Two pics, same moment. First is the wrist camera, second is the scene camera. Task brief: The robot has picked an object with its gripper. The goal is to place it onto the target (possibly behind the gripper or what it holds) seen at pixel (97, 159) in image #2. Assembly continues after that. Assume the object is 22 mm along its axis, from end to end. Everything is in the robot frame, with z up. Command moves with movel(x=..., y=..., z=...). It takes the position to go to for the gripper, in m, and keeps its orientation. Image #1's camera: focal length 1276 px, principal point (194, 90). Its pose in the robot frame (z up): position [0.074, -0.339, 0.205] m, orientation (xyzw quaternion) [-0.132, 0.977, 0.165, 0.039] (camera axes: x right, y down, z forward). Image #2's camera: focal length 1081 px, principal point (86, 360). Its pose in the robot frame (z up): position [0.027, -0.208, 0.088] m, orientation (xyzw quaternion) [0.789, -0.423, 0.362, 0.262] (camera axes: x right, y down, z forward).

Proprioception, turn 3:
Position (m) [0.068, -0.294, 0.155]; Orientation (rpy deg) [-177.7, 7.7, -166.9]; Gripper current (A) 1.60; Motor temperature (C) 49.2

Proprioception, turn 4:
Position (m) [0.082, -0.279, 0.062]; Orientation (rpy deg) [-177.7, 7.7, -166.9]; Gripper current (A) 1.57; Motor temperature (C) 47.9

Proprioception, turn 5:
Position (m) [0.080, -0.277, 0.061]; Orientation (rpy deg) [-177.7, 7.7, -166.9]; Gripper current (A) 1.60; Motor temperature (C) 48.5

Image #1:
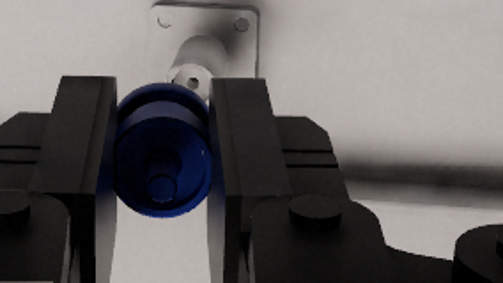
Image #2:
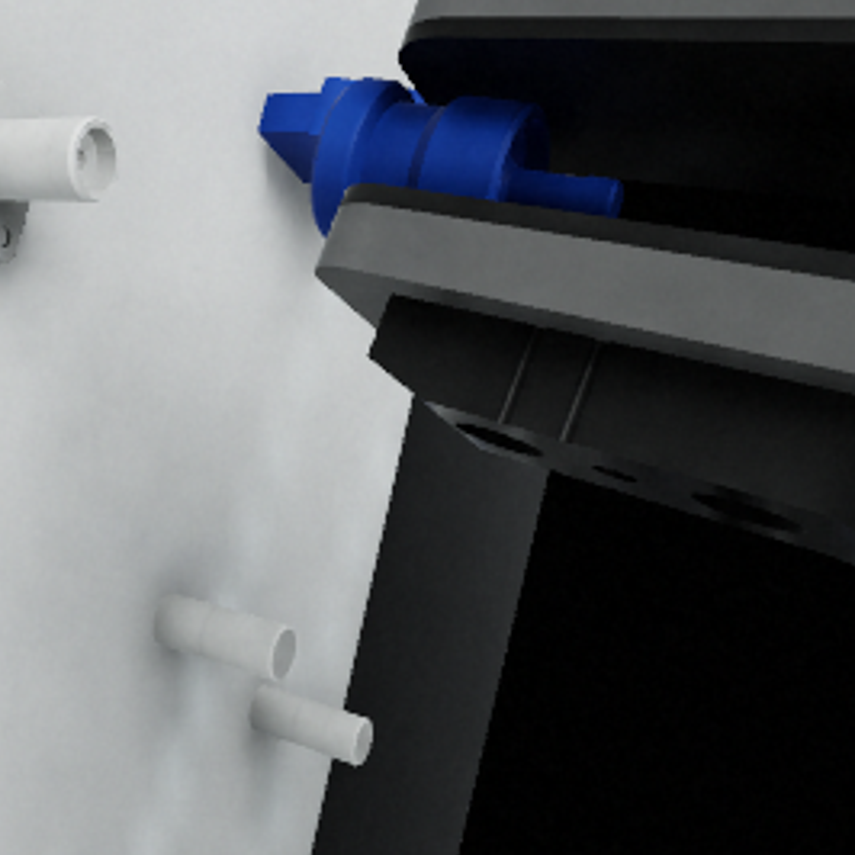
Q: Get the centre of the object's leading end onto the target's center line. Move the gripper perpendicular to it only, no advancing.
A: movel(x=0.079, y=-0.275, z=0.061)

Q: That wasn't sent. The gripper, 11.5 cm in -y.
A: movel(x=0.080, y=-0.392, z=0.061)
